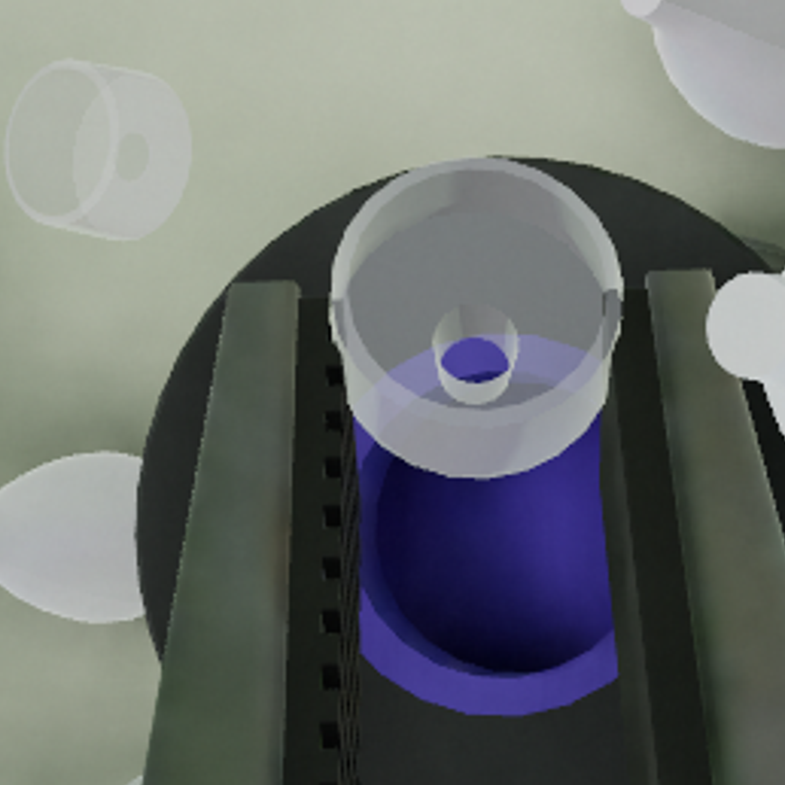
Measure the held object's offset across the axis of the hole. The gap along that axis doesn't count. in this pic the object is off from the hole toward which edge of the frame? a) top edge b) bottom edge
a
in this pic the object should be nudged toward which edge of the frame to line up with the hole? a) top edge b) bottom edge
b
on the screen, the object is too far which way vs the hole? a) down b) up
b
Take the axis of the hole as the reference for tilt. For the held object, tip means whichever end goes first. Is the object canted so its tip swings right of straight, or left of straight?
Left
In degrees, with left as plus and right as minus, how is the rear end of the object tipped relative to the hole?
-9.5°
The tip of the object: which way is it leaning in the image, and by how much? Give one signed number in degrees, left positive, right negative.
9.5°
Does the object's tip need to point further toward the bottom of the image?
No
